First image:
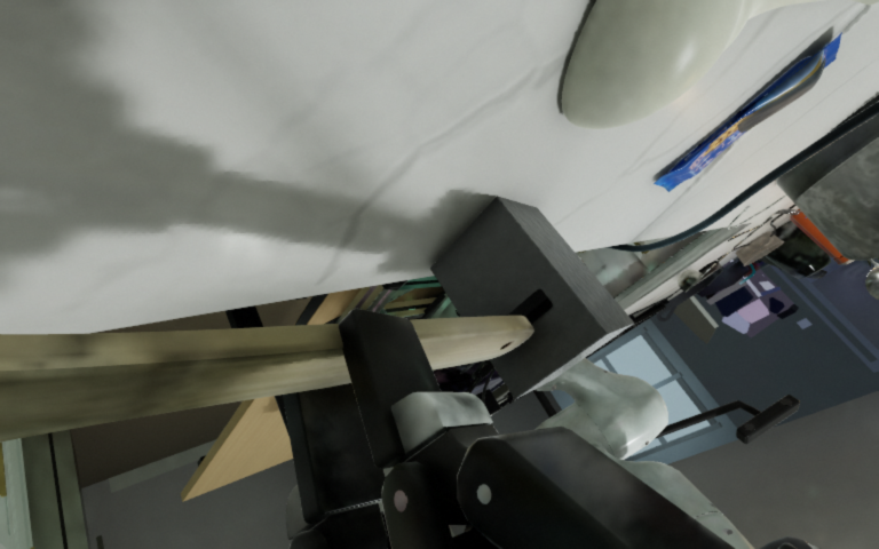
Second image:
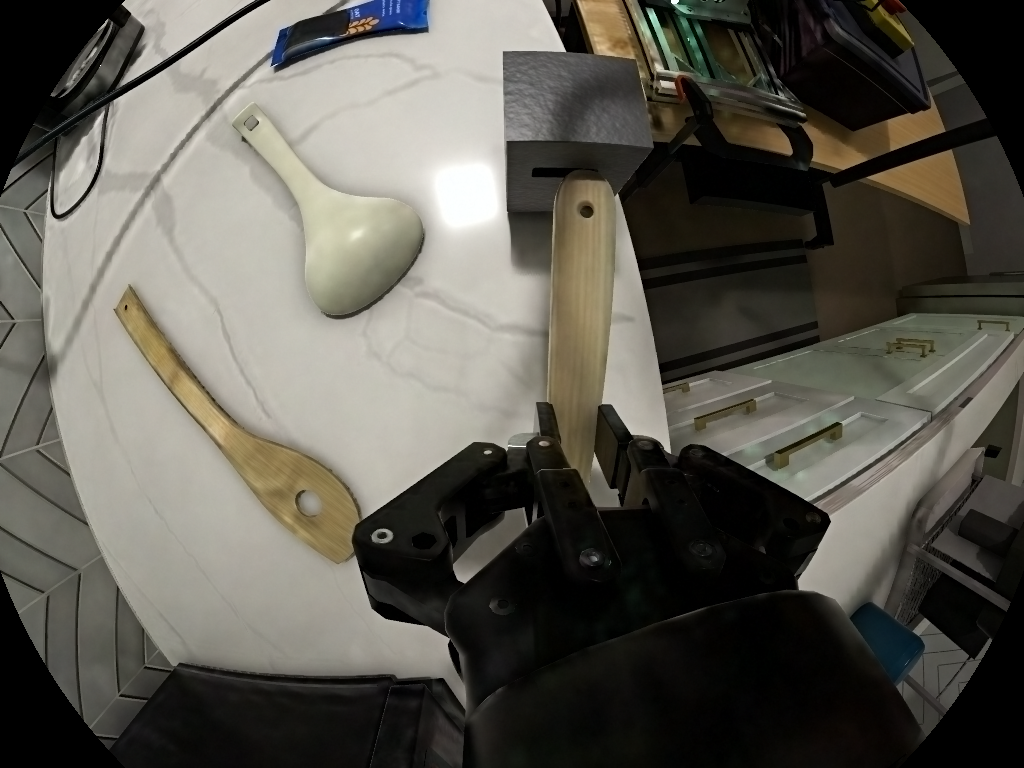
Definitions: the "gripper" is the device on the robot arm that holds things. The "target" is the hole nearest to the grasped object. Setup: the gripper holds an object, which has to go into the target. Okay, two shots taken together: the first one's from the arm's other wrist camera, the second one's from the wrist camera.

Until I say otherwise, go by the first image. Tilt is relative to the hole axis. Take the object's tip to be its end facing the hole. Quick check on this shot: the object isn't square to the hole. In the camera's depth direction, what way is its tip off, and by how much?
Away from the camera, 4.8°

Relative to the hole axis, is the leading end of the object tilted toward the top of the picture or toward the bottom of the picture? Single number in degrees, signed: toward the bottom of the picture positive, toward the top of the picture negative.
4.3

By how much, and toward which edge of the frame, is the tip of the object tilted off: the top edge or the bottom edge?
4.3° toward the bottom edge

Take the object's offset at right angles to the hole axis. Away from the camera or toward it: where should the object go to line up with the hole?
Toward it

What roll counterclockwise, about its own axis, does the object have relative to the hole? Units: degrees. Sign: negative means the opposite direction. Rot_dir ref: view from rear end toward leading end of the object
-0.5
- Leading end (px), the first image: (518, 336)
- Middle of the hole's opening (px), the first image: (525, 314)
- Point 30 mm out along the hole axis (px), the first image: (495, 320)
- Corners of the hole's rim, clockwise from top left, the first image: (498, 323), (540, 287), (554, 305), (510, 341)
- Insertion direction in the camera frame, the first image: [0.61, 0.00, 0.79]
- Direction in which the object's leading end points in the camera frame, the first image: [0.56, 0.09, 0.82]
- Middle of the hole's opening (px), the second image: (564, 172)
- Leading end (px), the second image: (586, 171)
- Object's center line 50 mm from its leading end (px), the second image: (581, 277)
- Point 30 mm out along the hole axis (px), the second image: (568, 231)
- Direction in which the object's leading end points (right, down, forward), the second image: [0.07, -0.98, -0.16]
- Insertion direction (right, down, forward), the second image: [-0.04, -0.99, -0.13]
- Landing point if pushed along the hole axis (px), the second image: (585, 167)
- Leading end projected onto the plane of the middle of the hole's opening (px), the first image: (521, 335)
